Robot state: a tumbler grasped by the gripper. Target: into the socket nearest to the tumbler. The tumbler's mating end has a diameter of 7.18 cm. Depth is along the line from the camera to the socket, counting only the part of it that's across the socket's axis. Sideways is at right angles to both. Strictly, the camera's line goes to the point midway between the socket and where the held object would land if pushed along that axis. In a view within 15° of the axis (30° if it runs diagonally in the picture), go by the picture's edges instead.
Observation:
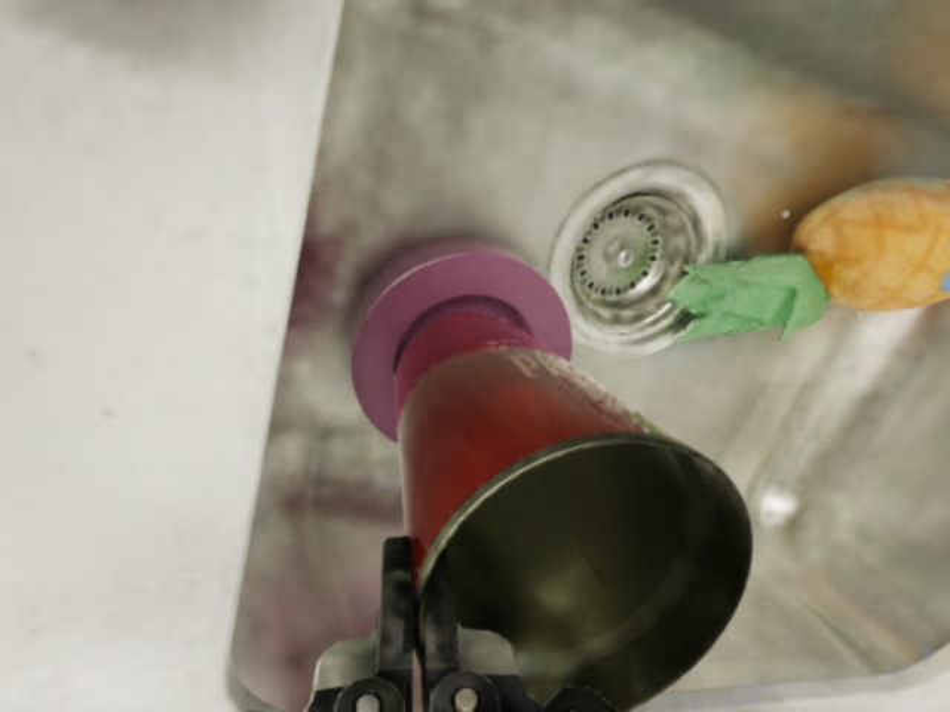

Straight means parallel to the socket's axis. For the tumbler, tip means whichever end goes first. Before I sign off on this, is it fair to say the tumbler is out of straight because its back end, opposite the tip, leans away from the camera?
No
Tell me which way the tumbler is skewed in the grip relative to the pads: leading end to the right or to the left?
Left
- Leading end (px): [467, 380]
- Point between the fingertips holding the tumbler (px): [415, 560]
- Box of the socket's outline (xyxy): [393, 294, 535, 425]
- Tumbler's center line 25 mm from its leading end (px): [479, 402]
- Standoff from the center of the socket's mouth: 17.0 mm
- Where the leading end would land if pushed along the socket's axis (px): [458, 364]
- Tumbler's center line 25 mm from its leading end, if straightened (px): [481, 408]
